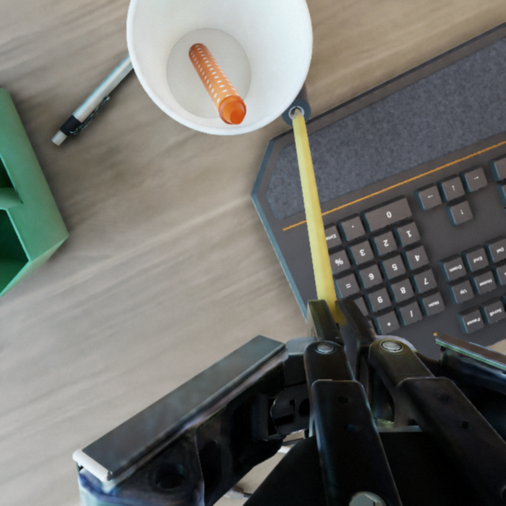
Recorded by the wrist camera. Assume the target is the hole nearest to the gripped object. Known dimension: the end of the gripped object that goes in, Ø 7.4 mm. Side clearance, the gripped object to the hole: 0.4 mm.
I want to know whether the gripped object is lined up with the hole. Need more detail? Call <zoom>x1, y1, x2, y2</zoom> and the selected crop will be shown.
<zoom>260, 40, 360, 140</zoom>
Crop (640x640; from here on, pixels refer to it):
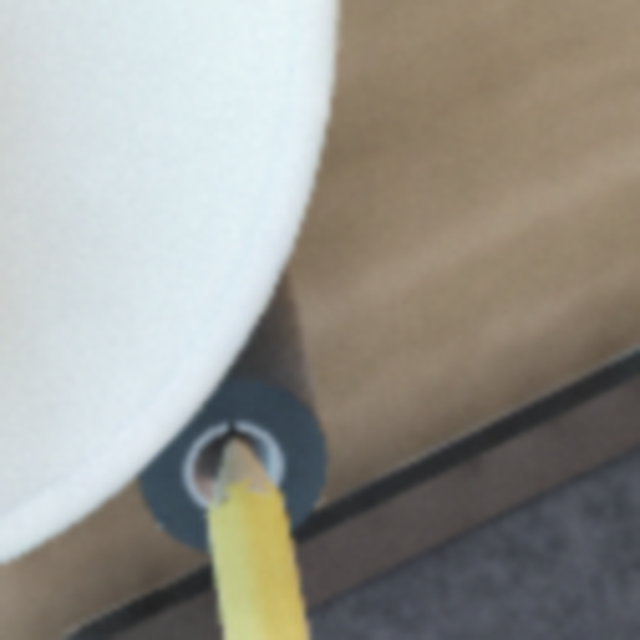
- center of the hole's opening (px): [233, 469]
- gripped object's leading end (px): [232, 426]
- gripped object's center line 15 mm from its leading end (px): [246, 511]
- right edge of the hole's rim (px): [275, 461]
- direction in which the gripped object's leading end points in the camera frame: [-0.02, -0.75, 0.67]
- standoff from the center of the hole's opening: 5.8 mm
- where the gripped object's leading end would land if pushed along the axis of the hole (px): [228, 398]
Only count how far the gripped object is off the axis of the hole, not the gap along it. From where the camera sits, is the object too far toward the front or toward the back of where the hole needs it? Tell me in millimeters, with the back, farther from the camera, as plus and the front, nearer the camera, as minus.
-7.5 mm
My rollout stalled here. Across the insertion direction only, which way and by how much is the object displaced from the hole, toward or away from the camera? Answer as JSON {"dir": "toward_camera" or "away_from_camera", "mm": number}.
{"dir": "toward_camera", "mm": 7.5}
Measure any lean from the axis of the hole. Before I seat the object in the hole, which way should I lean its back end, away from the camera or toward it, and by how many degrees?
Toward the camera, by 3 degrees.
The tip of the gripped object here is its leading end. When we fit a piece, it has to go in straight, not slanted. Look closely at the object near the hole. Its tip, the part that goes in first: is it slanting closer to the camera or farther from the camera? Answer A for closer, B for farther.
A
